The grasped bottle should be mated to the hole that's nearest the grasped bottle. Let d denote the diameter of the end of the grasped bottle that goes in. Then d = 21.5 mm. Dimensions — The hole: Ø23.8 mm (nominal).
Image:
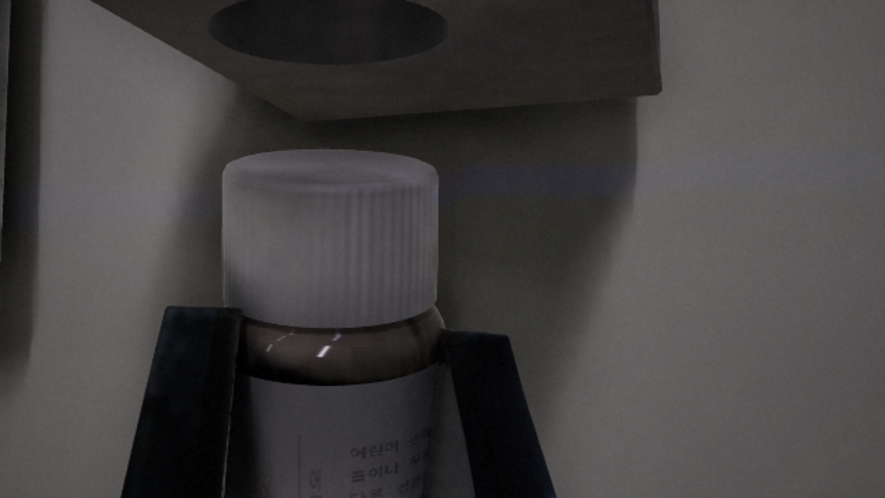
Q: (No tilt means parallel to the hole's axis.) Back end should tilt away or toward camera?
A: toward
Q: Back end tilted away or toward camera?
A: away
